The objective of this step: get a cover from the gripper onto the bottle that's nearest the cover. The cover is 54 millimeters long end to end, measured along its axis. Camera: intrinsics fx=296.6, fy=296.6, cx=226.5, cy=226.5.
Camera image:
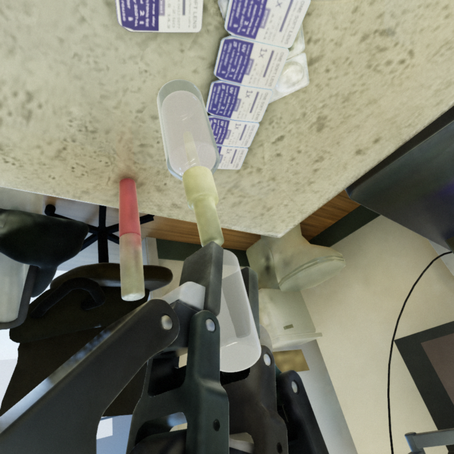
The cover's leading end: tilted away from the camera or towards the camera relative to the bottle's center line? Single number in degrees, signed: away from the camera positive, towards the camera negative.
26

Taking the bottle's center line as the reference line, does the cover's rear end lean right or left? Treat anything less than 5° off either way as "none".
none

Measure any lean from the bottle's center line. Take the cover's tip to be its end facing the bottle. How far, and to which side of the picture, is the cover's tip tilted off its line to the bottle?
2° to the right

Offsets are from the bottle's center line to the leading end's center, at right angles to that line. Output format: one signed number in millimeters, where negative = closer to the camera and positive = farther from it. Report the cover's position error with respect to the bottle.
6.4

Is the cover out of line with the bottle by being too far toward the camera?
No

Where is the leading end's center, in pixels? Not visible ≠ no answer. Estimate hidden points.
(218, 265)

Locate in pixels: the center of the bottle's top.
(213, 244)

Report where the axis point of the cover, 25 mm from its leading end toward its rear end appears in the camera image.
(224, 300)

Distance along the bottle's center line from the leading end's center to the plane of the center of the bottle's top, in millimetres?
9.2 mm

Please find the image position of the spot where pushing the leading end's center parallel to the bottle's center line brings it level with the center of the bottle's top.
(214, 249)
